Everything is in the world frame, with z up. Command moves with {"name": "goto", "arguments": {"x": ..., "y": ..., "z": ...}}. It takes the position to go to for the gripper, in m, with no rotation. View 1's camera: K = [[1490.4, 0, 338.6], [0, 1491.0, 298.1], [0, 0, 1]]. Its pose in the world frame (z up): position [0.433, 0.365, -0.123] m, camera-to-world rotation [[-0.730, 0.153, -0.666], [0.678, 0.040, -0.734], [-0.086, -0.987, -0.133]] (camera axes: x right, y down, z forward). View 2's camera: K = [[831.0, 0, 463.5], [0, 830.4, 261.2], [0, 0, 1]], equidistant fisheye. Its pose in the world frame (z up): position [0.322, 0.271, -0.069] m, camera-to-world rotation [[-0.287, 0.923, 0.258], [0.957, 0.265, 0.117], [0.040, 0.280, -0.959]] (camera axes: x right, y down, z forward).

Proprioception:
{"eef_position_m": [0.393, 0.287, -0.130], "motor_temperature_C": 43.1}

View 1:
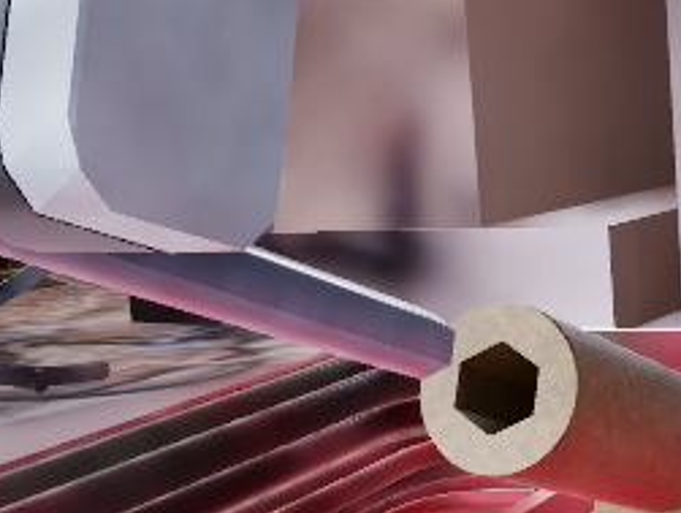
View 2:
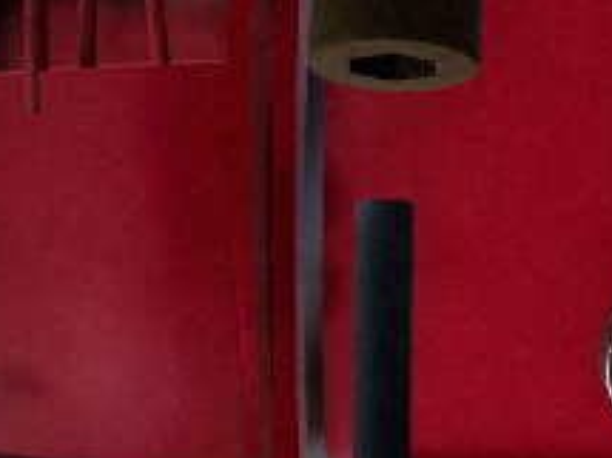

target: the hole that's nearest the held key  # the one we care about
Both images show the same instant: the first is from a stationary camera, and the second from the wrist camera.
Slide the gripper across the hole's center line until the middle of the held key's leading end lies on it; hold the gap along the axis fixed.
{"name": "goto", "arguments": {"x": 0.394, "y": 0.287, "z": -0.132}}

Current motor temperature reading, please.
43.1 C
